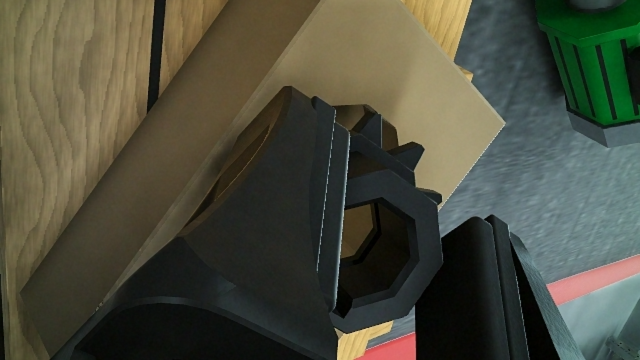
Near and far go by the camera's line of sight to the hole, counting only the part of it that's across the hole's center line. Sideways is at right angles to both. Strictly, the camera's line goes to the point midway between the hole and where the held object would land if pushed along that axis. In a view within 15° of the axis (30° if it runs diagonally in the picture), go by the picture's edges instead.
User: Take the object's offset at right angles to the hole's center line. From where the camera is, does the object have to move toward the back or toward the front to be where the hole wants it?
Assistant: back
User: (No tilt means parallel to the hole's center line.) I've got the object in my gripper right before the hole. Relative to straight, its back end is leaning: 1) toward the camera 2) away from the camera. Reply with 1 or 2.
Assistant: 1
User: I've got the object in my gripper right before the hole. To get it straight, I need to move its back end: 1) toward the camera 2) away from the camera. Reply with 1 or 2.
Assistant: 2
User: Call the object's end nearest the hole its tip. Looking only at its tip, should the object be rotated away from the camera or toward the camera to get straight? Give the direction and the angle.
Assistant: Toward the camera, 27°
